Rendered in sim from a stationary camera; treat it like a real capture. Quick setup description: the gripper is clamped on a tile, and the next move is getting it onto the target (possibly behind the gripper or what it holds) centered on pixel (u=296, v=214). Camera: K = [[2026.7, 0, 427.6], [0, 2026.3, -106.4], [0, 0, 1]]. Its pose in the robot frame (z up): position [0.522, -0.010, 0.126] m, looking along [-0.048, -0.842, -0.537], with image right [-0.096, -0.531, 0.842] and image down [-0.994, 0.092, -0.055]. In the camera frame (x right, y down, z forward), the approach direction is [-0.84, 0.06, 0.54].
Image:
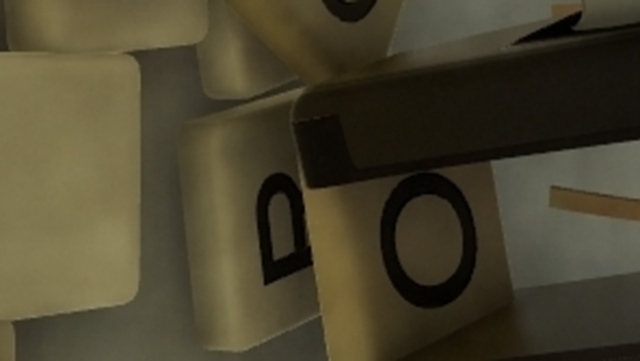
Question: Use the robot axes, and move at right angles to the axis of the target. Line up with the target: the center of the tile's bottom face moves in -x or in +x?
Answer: +x

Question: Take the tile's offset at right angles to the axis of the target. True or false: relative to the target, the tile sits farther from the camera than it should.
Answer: True

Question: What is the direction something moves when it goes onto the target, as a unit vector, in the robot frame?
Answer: [0.00, 0.00, -1.00]

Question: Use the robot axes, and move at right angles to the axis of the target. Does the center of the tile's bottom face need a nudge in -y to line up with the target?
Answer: no

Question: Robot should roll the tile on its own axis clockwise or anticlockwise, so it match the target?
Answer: anticlockwise

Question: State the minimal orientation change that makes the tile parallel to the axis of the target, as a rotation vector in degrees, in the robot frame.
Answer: [9, -8, 0]

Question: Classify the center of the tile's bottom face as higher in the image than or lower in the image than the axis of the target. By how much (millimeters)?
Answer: lower, 1.9 mm

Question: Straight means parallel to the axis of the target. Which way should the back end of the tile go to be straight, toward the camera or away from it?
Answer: Away from the camera, by 11°.

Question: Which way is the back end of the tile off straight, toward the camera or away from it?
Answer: Toward the camera, by 11°.
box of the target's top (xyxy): [214, 83, 370, 358]
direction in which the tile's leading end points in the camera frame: [-0.73, 0.19, 0.66]
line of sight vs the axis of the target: 54°
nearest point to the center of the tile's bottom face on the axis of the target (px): (376, 217)
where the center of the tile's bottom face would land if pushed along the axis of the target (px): (311, 237)
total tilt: 12°
